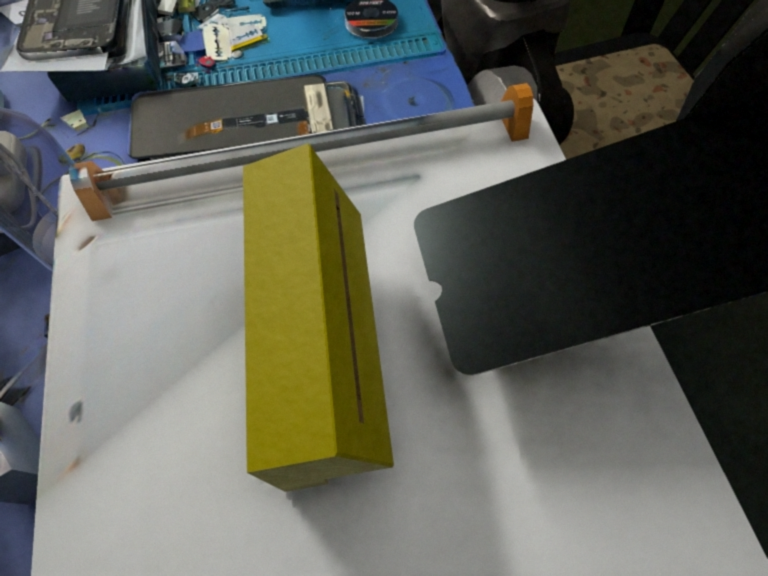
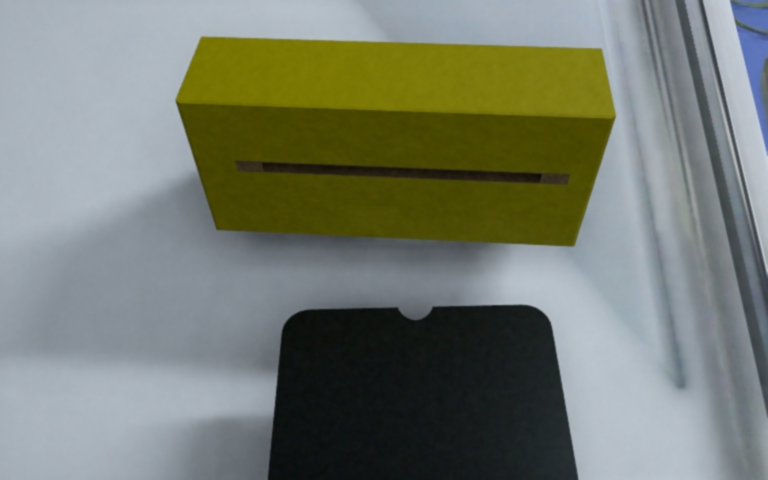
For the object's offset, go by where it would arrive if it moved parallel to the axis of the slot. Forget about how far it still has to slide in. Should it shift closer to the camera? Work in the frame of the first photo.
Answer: Yes

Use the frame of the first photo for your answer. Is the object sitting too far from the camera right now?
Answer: Yes

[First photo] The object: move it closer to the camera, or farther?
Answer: Closer

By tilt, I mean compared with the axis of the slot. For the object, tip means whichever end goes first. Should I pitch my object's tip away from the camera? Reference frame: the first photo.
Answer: Yes.

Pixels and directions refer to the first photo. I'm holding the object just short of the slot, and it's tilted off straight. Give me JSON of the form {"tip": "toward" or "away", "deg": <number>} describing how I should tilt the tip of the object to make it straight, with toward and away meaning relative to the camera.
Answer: {"tip": "away", "deg": 4}

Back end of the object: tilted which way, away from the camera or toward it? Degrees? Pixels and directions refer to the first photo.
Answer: Away from the camera, 4°

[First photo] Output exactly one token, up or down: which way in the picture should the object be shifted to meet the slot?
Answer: up

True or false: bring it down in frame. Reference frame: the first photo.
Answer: False

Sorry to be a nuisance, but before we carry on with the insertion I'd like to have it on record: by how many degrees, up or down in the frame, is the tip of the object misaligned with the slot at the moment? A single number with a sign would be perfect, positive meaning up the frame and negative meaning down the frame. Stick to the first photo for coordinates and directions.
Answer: -3°

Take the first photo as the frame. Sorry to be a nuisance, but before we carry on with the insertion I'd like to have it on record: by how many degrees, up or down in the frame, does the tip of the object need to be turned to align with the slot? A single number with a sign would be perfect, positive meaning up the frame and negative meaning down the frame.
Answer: +3°

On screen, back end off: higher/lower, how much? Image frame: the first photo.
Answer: Higher, 3°
